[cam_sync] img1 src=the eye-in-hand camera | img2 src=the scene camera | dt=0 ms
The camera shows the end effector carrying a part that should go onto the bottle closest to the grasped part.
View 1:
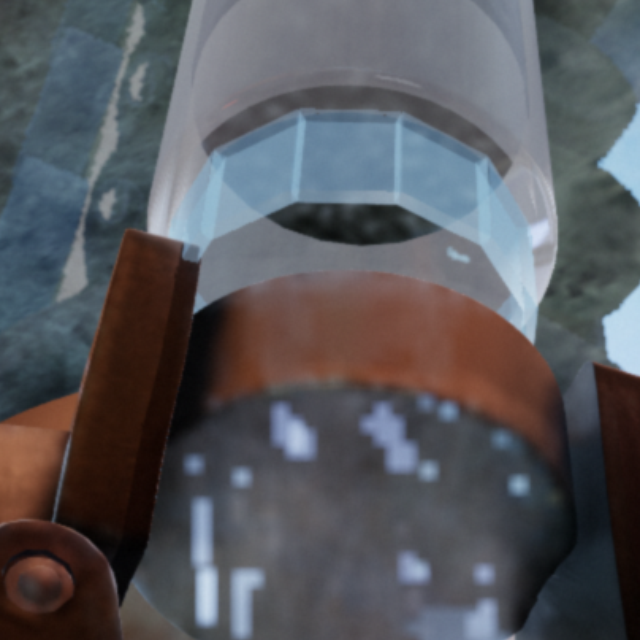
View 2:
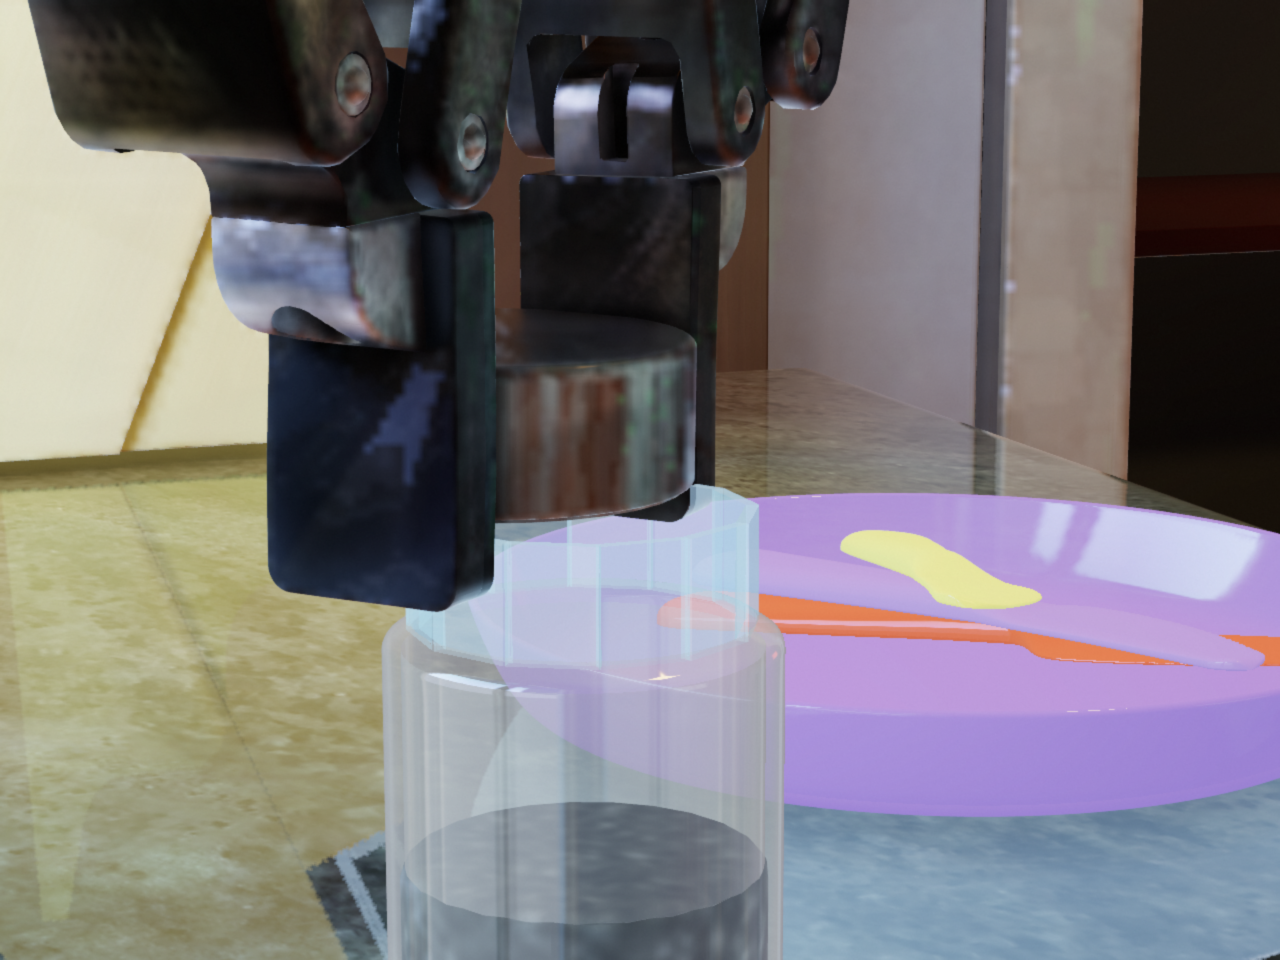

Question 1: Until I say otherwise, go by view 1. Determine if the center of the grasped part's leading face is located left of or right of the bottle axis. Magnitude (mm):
0.8 mm right
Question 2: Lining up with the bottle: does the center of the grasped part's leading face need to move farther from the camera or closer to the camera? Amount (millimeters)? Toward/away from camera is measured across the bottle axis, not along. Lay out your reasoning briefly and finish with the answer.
View 1: leading end at (352, 432), bottle at (348, 341)
View 2: leading end at (489, 481), bottle at (582, 508)
Let g be the gap along the axis, d the offset away from view 1's camera, and s the offset to the right in view 1
s ≈ 0.8 mm
In view 1 it looks 9.0 mm out along the axis: 0.68 g + 0.73 d = 9.0
In view 2 it looks 2.9 mm out along the axis: 0.98 g + 0.04 d - 0.2 s = 2.9
Solving: g = 2.7 mm, d = 9.8 mm
Final answer: 9.8 mm closer
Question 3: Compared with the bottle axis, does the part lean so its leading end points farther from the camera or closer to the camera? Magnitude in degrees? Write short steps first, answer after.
Leading end at (352, 432)
10 mm back along its center line: (349, 507)
If it were straight, that would be at (349, 508)
The difference has a component of 1.1 px closer to the camera
At about 6.78 px/mm, that's 1.1 / 6.78 = 0.2 mm
Its tail end leans asin(0.2 / 10) = 1° that way, so its leading end points farther from the camera
Final answer: 1 degree farther
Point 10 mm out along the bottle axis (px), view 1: (344, 416)
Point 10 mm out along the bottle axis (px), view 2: (582, 414)
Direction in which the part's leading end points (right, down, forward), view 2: [-0.01, 0.98, 0.20]
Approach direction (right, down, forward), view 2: [0.00, 0.98, 0.19]
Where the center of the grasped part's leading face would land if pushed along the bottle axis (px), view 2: (489, 506)
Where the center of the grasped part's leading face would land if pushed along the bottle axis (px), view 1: (353, 412)
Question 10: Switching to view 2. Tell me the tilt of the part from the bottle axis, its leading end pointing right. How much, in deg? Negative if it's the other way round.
-1
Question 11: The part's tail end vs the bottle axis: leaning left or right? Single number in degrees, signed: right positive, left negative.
1
